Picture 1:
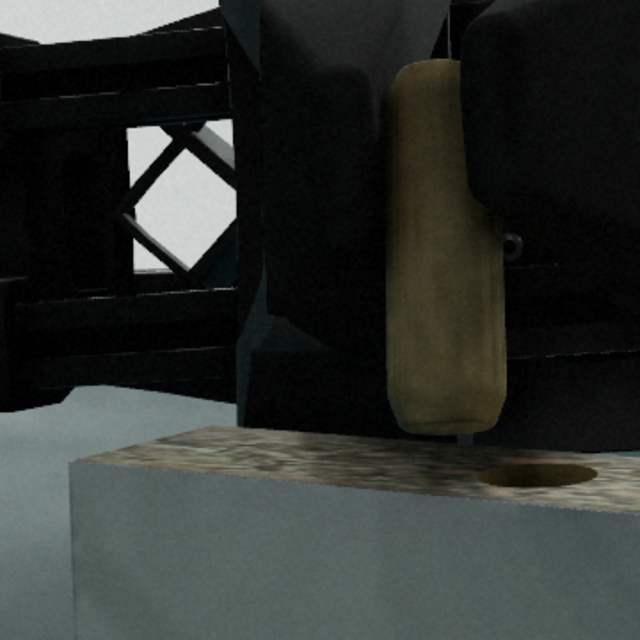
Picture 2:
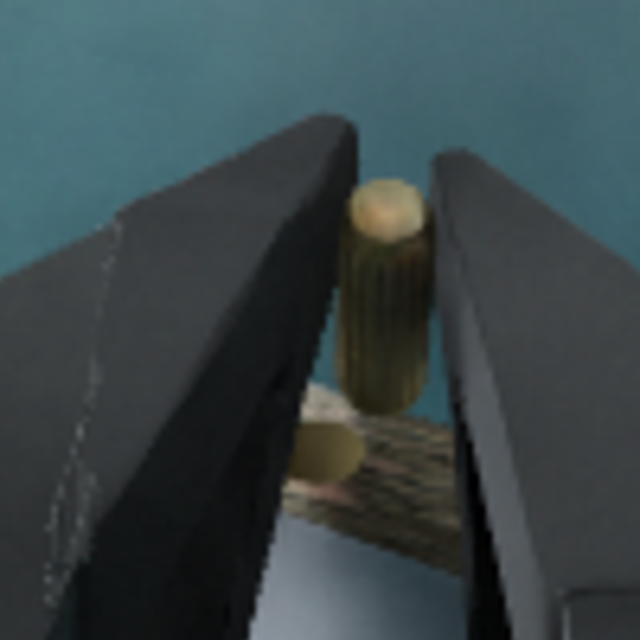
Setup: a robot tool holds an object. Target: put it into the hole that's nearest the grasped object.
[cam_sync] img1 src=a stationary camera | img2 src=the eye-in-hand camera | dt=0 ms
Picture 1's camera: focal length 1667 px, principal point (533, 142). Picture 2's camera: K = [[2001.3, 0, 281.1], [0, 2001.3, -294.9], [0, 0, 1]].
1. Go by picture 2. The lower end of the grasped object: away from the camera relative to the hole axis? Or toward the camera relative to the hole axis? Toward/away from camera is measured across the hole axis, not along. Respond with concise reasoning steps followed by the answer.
Picture 2: lower end at (380, 388), hole at (316, 451)
Picture 1: lower end at (448, 429), hole at (537, 476)
Let g be the gap along the axis, d the offset away from picture 2's camera, and s the offset to the right in picture 2
s ≈ 5.6 mm
In picture 2 it looks 4.9 mm out along the axis: 0.78 g + 0.63 d - 0.01 s = 4.9
In picture 1 it looks 3.1 mm out along the axis: 0.98 g - 0.21 d + 0.01 s = 3.1
Solving: g = 3.8 mm, d = 3.2 mm
Answer: Away
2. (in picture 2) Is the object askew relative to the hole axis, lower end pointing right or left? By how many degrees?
Left, 2°
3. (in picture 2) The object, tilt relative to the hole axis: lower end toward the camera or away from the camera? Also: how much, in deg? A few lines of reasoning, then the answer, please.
If it were straight, the object would be seen about 53° from end-on
It's seen about 33° from end-on
Its upper end leans 53 - 33 = 20° toward the camera, so its lower end points away from the camera
Answer: Away, 20°
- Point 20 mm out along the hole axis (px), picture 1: (530, 174)
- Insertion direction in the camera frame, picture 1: [0.02, 1.00, 0.02]
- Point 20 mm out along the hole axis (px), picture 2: (309, 247)
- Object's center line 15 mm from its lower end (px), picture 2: (385, 282)
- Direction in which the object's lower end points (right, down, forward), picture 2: [0.01, 0.78, 0.62]
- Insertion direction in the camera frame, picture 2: [0.03, 0.95, 0.32]
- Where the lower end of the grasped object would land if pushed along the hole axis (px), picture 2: (381, 425)
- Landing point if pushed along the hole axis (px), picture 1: (449, 488)
